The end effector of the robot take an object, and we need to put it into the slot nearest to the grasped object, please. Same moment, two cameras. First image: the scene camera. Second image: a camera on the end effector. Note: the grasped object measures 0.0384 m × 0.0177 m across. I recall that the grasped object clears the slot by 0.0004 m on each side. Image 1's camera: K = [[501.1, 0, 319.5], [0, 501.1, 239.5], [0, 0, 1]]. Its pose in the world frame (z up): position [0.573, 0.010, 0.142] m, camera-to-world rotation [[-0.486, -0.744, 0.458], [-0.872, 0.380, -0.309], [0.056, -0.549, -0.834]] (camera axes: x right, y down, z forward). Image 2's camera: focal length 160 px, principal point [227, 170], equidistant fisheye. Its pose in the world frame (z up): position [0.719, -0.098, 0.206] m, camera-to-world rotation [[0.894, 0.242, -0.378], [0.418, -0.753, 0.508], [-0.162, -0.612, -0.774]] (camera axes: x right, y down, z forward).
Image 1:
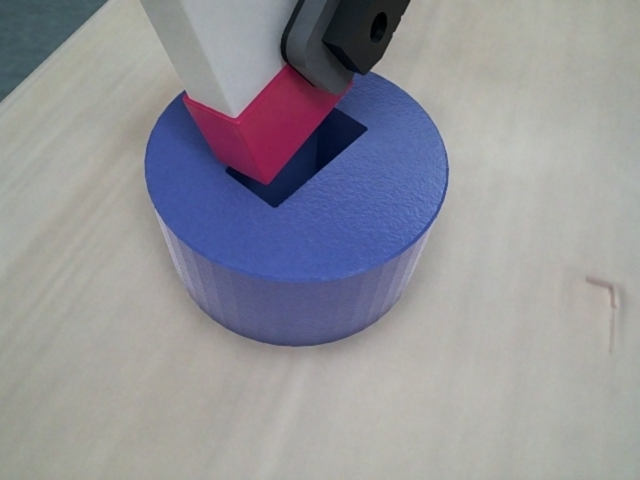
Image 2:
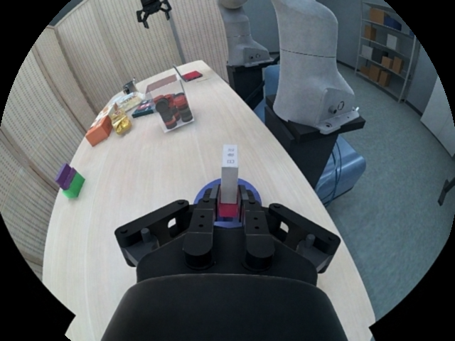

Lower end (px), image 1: [287, 121]
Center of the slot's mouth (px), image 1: [299, 148]
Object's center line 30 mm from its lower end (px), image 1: [250, 24]
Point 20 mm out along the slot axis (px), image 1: [301, 90]
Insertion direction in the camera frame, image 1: [-0.06, 0.55, 0.83]
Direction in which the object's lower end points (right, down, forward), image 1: [0.20, 0.49, 0.85]
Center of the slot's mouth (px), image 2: [225, 205]
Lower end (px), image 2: [228, 202]
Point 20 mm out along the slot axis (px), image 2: [222, 197]
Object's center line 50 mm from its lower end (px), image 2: [229, 168]
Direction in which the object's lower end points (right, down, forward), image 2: [-0.02, 0.76, 0.65]
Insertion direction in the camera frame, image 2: [0.16, 0.61, 0.77]
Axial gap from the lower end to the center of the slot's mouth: 8 mm
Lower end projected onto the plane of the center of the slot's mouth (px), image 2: [229, 205]
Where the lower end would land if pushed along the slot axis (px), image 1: [287, 141]
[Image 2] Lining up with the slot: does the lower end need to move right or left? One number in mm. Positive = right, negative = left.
-4
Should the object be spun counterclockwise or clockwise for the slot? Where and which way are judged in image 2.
Clockwise
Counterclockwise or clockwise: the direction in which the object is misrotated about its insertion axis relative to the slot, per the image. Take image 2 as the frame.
counterclockwise
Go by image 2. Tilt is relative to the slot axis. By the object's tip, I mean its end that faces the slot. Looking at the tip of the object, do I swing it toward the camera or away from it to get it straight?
Away
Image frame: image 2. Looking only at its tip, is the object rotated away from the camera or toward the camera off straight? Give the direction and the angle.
Toward the camera, 8°
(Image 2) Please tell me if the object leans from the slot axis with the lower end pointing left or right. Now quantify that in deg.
Left, 13°
